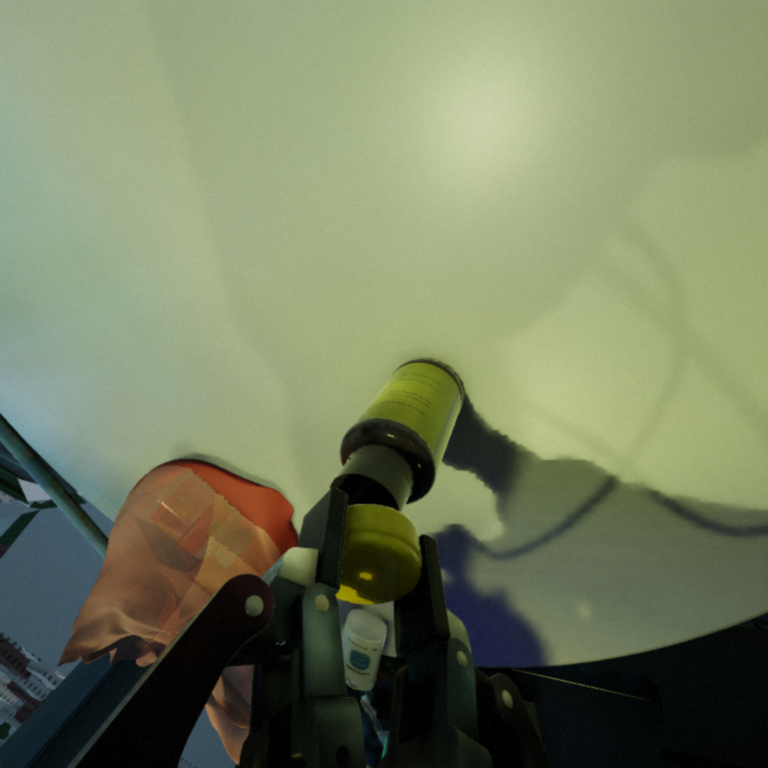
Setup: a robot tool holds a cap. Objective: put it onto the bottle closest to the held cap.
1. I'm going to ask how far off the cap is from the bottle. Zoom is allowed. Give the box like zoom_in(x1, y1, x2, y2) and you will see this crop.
zoom_in(260, 410, 480, 630)
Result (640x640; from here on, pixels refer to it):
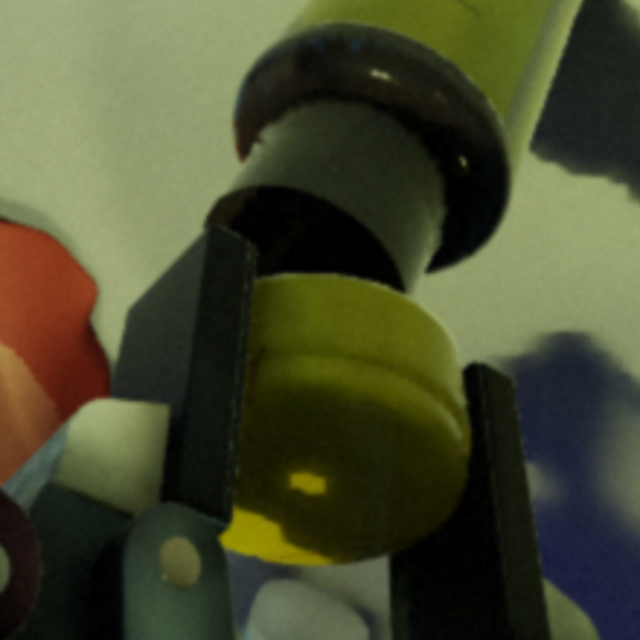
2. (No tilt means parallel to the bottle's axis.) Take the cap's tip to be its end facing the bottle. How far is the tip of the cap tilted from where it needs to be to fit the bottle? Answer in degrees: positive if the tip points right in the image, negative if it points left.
-19°
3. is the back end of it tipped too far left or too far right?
right
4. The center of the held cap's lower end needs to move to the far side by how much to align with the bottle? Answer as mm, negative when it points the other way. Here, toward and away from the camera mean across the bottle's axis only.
-1.1
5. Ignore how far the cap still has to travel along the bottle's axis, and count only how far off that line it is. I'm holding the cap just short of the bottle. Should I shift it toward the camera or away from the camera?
I should shift it toward the camera.
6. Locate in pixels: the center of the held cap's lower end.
(316, 372)
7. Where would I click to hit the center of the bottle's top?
(300, 274)
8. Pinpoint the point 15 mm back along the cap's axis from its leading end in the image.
(310, 477)
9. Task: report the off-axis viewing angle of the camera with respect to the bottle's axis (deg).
52 deg
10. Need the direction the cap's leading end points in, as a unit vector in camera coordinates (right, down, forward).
[0.02, -0.52, 0.86]
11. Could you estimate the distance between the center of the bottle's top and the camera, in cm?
16.5 cm
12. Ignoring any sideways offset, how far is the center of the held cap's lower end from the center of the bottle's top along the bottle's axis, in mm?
12.2 mm
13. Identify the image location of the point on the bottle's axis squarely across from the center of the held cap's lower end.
(266, 338)
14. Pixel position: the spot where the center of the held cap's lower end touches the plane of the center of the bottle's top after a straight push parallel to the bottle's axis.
(347, 306)
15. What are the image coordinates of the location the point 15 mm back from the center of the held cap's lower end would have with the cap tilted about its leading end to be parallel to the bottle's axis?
(271, 467)
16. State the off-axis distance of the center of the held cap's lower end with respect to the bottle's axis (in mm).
8.3 mm
